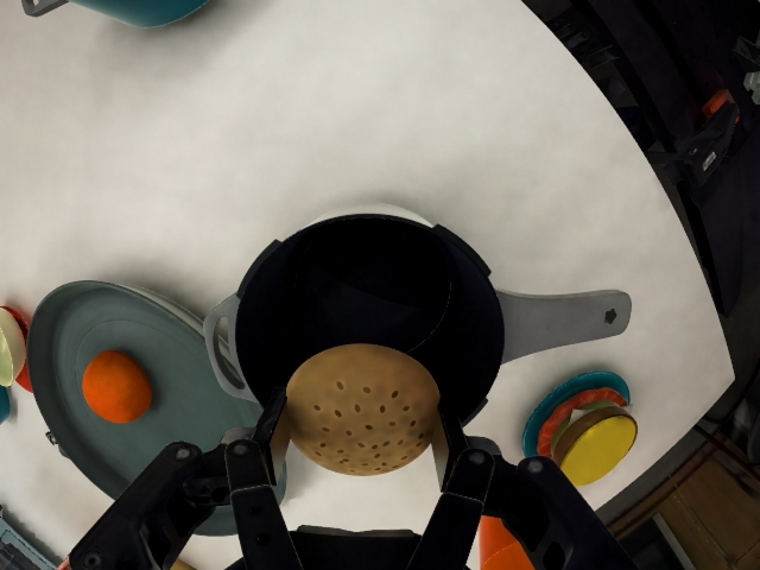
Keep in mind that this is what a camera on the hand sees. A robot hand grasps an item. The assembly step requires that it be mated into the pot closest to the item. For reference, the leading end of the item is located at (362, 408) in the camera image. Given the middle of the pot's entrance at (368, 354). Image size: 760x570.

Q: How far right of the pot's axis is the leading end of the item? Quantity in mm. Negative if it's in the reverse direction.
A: -1.6

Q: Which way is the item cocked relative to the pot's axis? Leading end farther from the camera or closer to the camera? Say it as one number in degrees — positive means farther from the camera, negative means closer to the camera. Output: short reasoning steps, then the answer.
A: If it were straight, the item would be seen about 37° from end-on
It's seen about 42° from end-on
Its back end leans 42 - 37 = 5° farther from the camera, so its leading end points closer to the camera
Final answer: -5

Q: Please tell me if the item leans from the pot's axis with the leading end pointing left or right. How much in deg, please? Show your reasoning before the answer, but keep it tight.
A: Leading end at (362, 408)
20 mm back along its center line: (359, 442)
If it were straight, that would be at (360, 439)
The difference has a component of 0.9 px left
At about 2.61 px/mm, that's 0.9 / 2.61 = 0.3 mm
Its back end leans asin(0.3 / 20) = 1° that way, so its leading end points right
Final answer: Right, 1°

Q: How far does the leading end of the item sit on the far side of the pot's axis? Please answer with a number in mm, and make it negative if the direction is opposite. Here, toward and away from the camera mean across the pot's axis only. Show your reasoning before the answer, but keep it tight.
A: Leading end at (362, 408), pot at (368, 354)
Gap along the axis ≈ 4.3 mm
Pushed straight in, it lands at (362, 402)
Its miss has a component of 48.7 px farther from the camera
Scale that way ≈ 1.98 px/mm
Offset = 48.7 / 1.98 = 24.6 mm
Final answer: 24.6

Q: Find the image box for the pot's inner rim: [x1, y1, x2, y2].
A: [239, 217, 501, 451]

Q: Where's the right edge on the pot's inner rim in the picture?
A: (498, 359)
